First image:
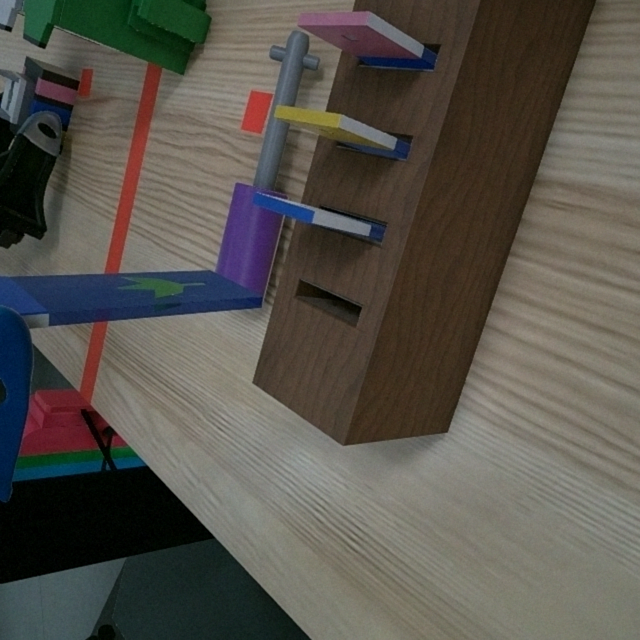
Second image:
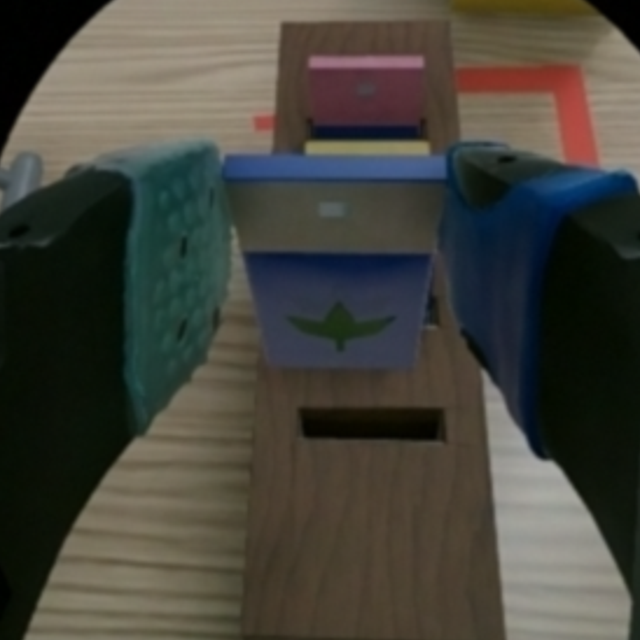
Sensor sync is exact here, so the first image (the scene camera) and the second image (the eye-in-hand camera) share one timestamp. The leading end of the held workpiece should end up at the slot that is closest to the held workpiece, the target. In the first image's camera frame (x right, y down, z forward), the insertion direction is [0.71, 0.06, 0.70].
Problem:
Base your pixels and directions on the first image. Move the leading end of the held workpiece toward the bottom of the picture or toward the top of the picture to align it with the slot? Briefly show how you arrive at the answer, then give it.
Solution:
Leading end at (234, 288), slot at (325, 300)
Gap along the axis ≈ 30.3 mm
Pushed straight in, it lands at (314, 297)
Its miss has a component of 2.2 px toward the top of the picture
Scale that way ≈ 3.28 px/mm
Offset = 2.2 / 3.28 = 0.7 mm
=> down
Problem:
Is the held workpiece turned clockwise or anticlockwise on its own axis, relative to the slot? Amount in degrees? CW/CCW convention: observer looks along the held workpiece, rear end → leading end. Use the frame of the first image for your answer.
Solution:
0°
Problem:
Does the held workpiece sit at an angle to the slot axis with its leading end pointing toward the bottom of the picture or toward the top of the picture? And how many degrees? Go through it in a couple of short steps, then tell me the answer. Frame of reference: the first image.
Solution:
Leading end at (234, 288)
50 mm back along its center line: (45, 299)
If it were straight, that would be at (48, 266)
The difference has a component of 32.9 px toward the bottom of the picture
At about 4.61 px/mm, that's 32.9 / 4.61 = 7.1 mm
Its rear end leans asin(7.1 / 50) = 8° that way, so its leading end points toward the top of the picture
=> 8° up
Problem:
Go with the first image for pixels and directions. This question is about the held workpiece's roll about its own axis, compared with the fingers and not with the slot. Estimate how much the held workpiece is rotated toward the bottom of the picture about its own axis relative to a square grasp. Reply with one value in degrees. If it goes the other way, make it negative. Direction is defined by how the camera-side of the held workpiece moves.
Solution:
1
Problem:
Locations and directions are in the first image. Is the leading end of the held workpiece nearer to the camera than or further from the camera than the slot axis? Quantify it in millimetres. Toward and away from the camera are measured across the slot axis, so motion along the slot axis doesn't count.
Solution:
4.9 mm further
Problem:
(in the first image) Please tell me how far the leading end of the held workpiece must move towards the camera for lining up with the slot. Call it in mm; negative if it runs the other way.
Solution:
4.9
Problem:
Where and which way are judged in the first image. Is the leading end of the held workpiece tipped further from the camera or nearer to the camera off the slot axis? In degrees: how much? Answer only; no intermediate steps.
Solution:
1° nearer
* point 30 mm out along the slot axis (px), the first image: (246, 291)
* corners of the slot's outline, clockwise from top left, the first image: (298, 277), (361, 305), (355, 326), (292, 296)
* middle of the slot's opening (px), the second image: (369, 424)
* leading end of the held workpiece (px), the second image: (341, 359)
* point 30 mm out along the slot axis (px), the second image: (369, 358)
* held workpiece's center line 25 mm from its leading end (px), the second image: (339, 312)
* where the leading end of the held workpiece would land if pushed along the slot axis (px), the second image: (344, 426)
